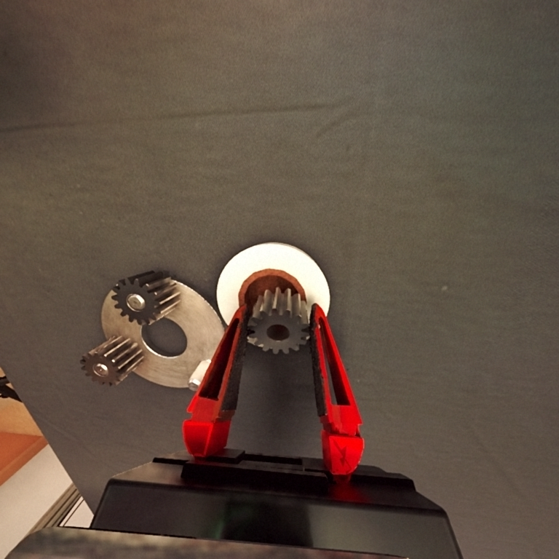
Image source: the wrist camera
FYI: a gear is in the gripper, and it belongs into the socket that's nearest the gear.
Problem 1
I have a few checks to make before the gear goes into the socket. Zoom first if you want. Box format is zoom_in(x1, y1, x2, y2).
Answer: zoom_in(210, 240, 340, 370)
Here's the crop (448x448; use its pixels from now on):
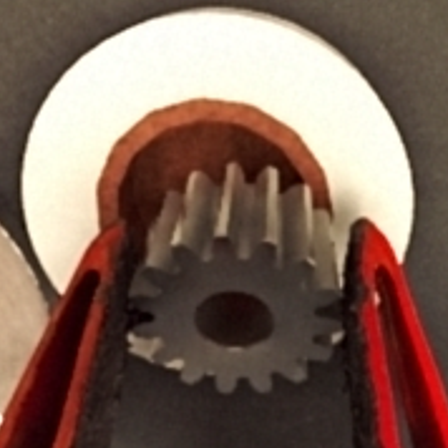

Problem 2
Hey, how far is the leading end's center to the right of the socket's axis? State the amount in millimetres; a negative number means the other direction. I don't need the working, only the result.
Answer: 8

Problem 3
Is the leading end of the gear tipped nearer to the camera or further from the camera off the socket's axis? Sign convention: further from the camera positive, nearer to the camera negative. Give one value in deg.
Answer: -11

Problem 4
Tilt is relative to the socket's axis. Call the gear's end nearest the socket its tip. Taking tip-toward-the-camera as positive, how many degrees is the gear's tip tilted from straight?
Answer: 11 degrees

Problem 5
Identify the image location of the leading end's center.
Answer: [242, 240]

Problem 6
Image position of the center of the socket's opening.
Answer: [212, 213]

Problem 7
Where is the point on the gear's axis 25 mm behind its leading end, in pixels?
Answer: [234, 320]

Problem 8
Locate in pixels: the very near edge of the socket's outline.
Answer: [231, 121]

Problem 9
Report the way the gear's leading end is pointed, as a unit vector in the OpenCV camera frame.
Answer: [0.07, -0.47, 0.88]

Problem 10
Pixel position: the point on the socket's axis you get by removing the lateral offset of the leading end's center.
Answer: [207, 229]

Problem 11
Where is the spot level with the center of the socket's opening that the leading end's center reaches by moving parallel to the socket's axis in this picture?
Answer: [244, 222]

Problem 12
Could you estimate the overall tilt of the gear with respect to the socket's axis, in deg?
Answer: 11°
